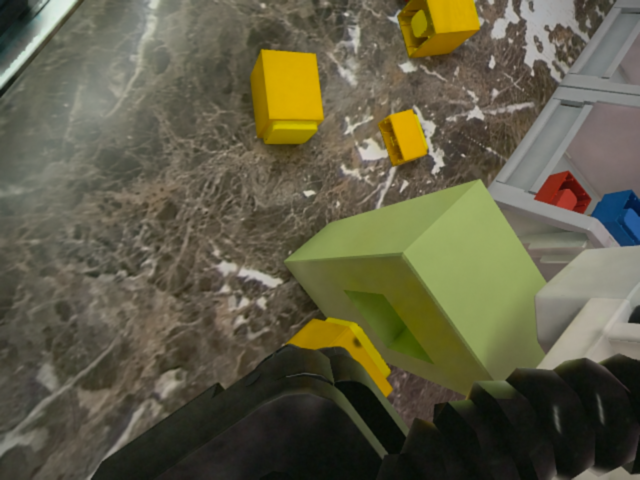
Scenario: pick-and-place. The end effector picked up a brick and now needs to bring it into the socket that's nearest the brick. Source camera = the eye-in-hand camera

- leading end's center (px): [358, 343]
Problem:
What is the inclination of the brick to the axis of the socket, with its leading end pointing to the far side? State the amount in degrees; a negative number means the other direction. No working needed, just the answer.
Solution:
4
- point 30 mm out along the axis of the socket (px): [336, 374]
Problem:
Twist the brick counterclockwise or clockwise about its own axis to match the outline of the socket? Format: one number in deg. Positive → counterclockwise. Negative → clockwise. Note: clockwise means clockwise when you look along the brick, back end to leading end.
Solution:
2
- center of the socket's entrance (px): [385, 324]
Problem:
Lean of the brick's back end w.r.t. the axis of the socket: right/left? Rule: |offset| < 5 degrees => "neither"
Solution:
neither
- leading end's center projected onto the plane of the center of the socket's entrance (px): [382, 319]
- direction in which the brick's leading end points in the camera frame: [0.71, -0.58, 0.40]
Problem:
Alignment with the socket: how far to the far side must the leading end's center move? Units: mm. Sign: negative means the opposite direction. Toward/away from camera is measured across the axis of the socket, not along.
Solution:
1
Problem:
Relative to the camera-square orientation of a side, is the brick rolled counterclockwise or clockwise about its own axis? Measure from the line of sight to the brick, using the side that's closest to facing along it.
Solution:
clockwise
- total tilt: 4 degrees
